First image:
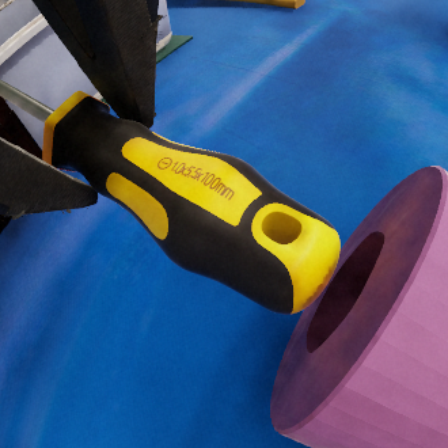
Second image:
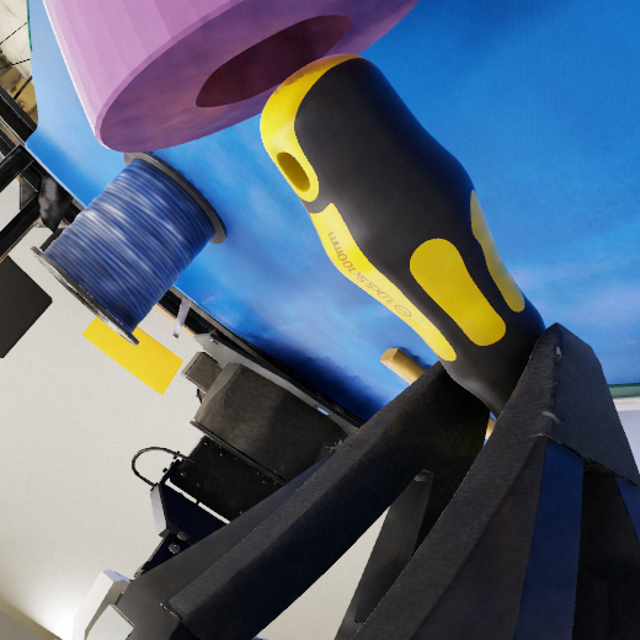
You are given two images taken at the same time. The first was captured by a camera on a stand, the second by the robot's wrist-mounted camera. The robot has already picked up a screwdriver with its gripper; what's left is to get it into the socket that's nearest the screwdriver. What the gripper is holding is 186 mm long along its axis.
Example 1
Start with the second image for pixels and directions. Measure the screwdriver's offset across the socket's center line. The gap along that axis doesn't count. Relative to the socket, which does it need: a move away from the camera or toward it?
toward
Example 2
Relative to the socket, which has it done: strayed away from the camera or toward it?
away
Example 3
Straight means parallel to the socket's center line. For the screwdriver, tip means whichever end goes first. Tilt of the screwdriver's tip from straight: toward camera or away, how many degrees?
Toward, 7°
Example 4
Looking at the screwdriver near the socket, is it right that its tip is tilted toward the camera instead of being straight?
Yes
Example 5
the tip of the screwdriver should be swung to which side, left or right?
right
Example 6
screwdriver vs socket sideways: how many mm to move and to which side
2.8 mm, left
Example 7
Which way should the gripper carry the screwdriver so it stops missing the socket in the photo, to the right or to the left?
It should carry it to the left.
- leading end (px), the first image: [328, 283]
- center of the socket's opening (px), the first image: [341, 289]
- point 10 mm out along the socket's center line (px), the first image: [302, 264]
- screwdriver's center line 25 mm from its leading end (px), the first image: [235, 226]
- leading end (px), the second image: [297, 71]
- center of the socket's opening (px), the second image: [274, 63]
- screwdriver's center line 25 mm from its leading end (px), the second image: [378, 188]
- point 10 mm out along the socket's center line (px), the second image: [302, 113]
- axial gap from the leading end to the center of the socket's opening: 2.5 mm
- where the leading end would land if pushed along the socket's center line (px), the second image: [290, 59]
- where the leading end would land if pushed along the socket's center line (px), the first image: [337, 288]
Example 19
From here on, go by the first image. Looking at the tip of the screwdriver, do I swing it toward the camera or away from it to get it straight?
Away
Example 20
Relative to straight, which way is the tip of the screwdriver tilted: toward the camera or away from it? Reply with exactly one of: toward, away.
toward
